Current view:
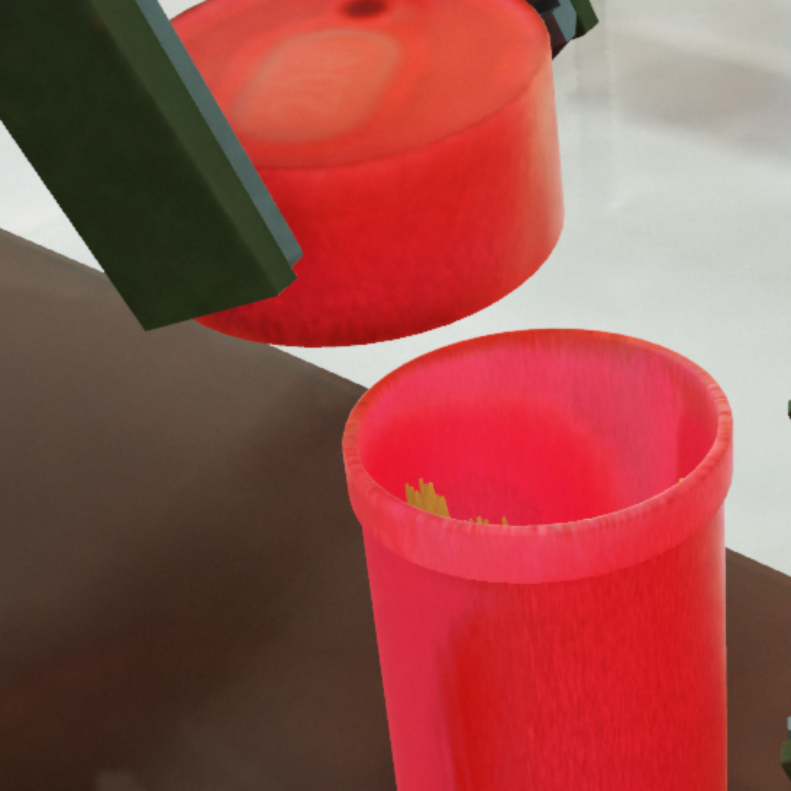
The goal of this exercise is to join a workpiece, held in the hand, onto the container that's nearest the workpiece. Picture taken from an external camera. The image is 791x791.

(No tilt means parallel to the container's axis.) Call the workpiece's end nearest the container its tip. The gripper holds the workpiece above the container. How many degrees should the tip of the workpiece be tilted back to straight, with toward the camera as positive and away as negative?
+7°

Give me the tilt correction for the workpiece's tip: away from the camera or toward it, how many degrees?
Toward the camera, 7°

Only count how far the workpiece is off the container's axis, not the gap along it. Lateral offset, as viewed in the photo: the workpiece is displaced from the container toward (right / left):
Left

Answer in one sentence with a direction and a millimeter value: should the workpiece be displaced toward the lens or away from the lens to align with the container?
It should be displaced 14.1 mm toward the lens.
